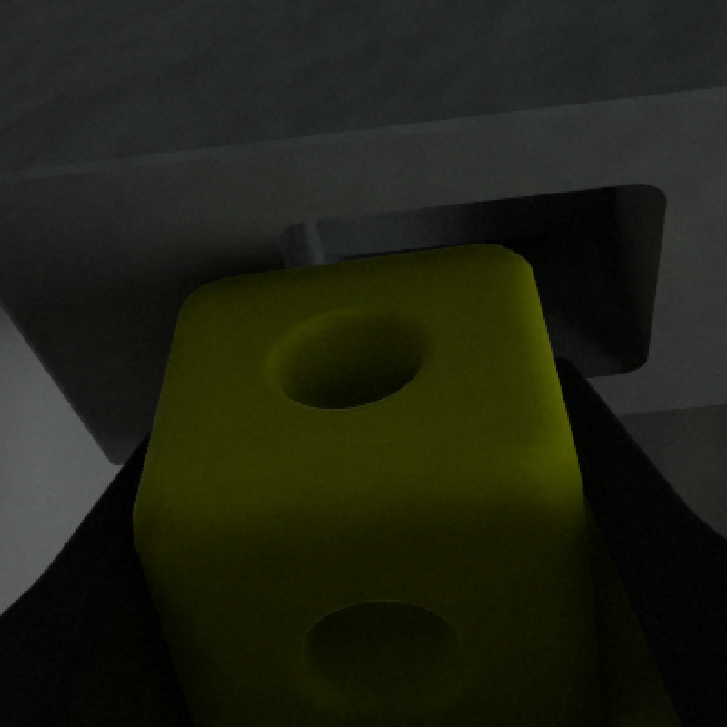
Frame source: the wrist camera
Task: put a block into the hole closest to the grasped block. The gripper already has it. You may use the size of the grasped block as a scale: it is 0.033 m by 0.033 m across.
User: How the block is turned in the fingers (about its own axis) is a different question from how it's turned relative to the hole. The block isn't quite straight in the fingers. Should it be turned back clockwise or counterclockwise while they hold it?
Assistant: It should be turned back clockwise, 2 degrees.

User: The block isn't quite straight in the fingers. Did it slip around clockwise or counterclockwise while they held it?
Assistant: It slipped around counterclockwise, 2 degrees.

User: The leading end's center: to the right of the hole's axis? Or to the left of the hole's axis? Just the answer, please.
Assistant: left

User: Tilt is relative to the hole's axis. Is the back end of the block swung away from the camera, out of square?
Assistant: No

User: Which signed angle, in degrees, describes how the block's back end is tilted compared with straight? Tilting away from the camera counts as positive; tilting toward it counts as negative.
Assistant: -24°

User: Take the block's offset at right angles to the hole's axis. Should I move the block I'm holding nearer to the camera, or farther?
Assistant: I should move it nearer.

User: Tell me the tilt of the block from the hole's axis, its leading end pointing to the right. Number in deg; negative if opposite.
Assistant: 0

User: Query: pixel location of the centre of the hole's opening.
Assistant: (478, 306)

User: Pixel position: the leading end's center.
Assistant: (376, 387)

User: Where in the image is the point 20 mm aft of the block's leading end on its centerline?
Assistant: (379, 536)

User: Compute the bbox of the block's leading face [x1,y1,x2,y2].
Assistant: [183, 228, 550, 525]

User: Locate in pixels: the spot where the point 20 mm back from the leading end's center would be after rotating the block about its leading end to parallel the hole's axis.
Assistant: (388, 589)

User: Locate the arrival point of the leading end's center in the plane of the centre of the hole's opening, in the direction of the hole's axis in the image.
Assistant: (373, 334)

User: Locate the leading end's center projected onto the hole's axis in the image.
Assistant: (485, 359)

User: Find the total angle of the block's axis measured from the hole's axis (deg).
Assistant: 24
